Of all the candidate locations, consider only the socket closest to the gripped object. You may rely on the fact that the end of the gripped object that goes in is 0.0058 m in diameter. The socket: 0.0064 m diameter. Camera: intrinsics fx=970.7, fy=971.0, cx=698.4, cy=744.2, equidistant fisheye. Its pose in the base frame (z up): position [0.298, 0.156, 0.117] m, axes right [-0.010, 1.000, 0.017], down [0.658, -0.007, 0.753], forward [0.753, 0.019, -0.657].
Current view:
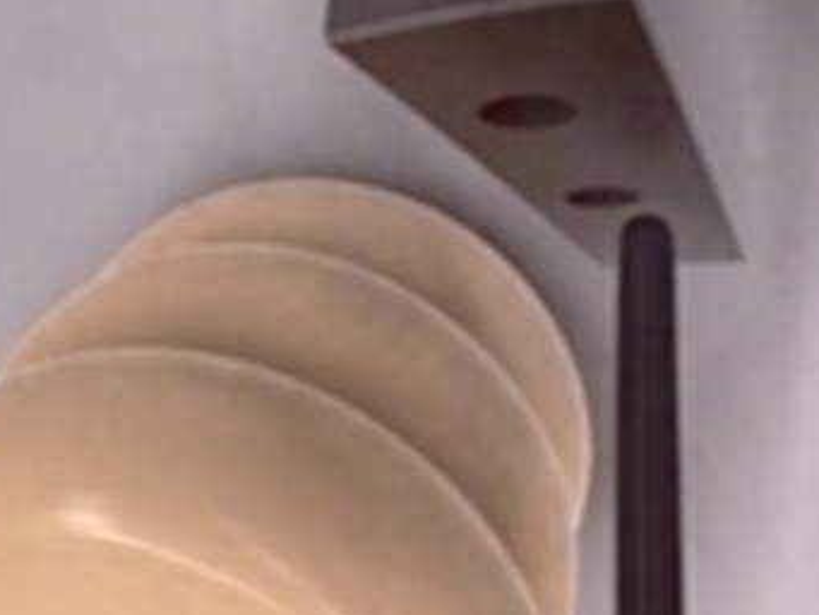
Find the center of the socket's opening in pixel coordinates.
(602, 197)
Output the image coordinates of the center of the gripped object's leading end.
(646, 214)
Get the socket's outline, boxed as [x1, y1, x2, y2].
[564, 187, 640, 207]
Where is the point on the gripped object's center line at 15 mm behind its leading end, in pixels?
(647, 401)
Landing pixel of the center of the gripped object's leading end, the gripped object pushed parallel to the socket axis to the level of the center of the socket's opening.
(646, 175)
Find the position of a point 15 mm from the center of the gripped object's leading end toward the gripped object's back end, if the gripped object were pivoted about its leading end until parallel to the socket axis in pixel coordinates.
(646, 401)
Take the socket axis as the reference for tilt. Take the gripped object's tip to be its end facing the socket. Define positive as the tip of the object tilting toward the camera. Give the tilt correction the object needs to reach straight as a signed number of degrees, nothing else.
-3
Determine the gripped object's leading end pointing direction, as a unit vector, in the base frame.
[-0.86, 0.00, -0.51]
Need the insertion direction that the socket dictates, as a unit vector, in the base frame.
[-0.84, 0.00, -0.54]
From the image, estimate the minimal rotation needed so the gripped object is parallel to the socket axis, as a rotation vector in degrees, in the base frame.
[0, -3, 0]
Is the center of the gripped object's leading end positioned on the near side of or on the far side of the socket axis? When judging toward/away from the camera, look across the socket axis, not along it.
Near side
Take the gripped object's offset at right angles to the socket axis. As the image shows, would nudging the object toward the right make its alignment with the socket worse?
Yes
